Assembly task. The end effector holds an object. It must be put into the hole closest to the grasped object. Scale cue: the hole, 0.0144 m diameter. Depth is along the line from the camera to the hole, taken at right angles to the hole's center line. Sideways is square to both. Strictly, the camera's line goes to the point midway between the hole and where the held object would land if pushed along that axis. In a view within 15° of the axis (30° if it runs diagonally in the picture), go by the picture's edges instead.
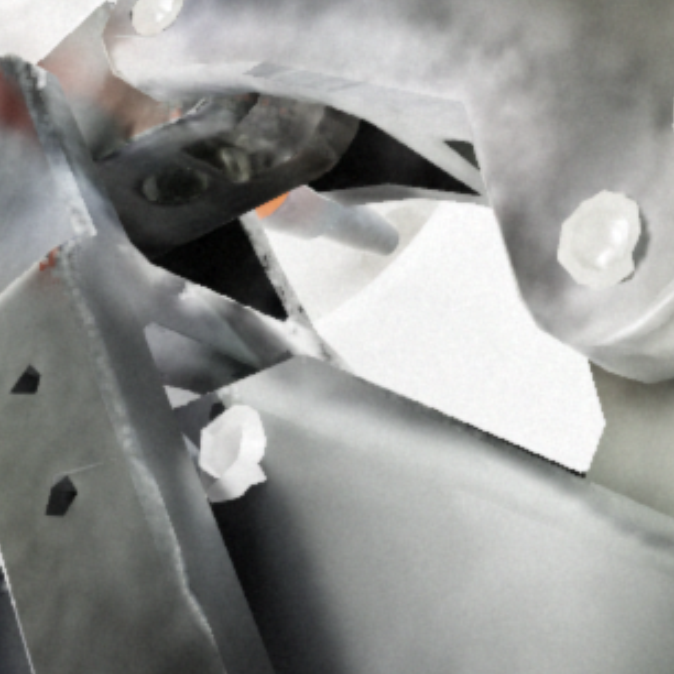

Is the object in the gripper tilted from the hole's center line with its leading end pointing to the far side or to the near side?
far side

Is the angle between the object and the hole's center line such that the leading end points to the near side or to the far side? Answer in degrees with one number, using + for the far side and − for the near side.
+5

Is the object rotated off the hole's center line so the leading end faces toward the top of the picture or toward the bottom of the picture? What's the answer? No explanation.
up

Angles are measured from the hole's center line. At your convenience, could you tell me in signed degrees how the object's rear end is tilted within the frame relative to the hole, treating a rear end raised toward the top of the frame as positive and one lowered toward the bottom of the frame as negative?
-3°

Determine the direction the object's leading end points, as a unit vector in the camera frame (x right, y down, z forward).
[0.46, 0.32, 0.83]

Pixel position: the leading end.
(393, 244)

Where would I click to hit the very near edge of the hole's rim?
(427, 266)

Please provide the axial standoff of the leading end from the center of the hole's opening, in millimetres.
1 mm

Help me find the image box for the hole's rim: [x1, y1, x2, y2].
[361, 206, 436, 290]

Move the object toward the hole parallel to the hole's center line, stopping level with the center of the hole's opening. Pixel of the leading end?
(397, 246)

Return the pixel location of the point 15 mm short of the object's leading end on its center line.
(341, 218)

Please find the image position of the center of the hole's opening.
(398, 248)

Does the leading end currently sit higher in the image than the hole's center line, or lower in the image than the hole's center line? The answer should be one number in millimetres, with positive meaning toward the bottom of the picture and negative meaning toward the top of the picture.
0
